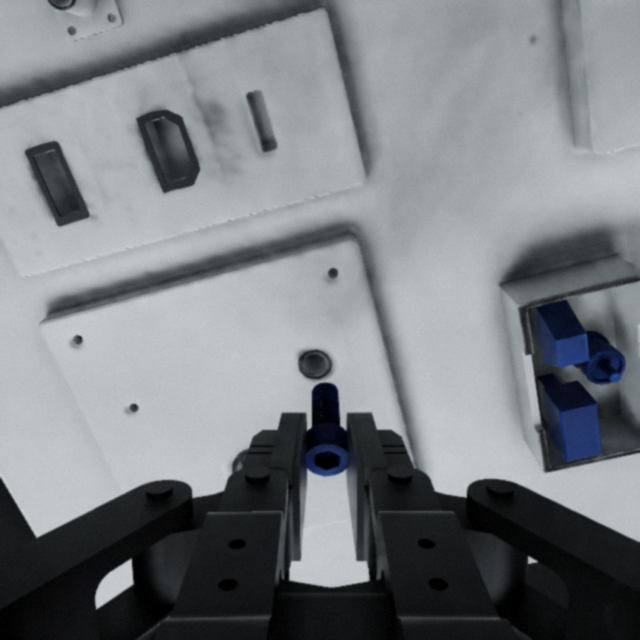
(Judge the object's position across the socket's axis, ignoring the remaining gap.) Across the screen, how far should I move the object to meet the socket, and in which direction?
3 mm to the left
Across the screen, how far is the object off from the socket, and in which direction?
3 mm to the right
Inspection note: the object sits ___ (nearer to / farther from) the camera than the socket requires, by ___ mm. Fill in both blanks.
Nearer to, 2 mm
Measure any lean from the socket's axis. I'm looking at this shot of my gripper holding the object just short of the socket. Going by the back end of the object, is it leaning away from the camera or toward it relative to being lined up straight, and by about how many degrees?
Away from the camera, 11.7°
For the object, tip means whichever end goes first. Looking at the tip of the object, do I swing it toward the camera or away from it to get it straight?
Away
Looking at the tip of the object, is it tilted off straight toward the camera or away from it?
Toward
